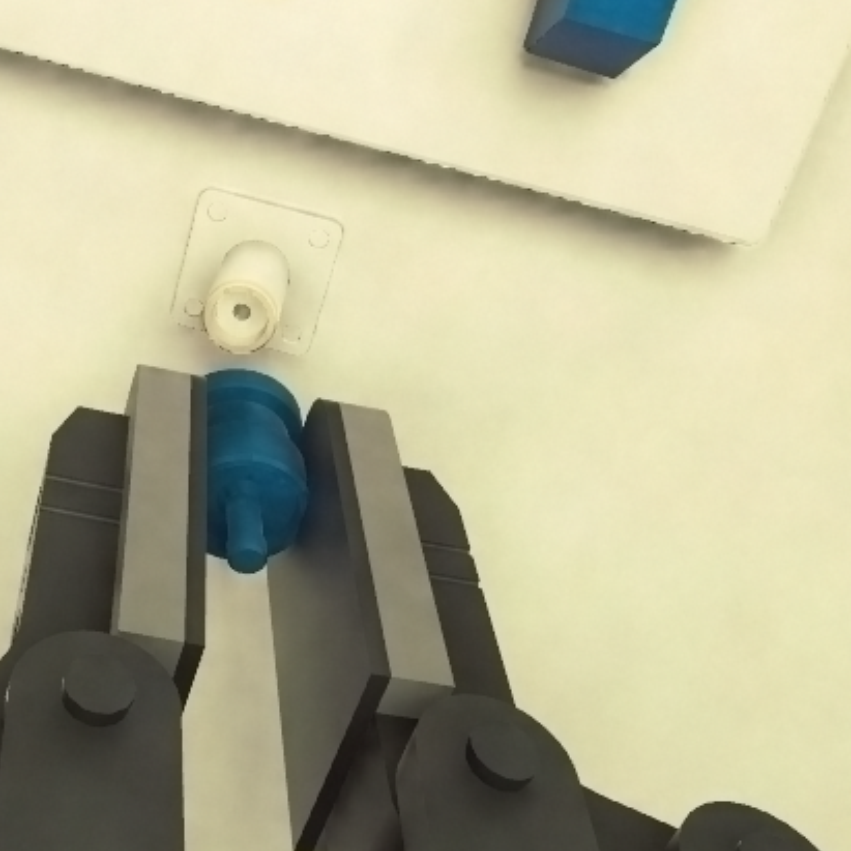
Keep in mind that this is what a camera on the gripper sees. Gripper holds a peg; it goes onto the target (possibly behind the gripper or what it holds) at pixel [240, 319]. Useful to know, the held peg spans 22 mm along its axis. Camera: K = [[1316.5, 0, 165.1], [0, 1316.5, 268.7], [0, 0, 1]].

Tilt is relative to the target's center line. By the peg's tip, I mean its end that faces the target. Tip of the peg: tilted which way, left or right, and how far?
11° to the left
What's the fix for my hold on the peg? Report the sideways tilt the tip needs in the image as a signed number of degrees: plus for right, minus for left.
11°
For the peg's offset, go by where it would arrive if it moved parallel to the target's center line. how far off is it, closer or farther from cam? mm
farther, 9 mm
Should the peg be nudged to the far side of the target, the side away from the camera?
No
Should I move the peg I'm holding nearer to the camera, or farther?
I should move it nearer.
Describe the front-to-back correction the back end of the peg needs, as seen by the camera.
Leaning toward the camera
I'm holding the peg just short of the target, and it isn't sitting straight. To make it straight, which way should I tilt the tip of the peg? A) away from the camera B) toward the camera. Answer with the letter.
A
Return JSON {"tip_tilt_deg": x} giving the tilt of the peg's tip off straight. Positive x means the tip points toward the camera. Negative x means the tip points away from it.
{"tip_tilt_deg": 10}
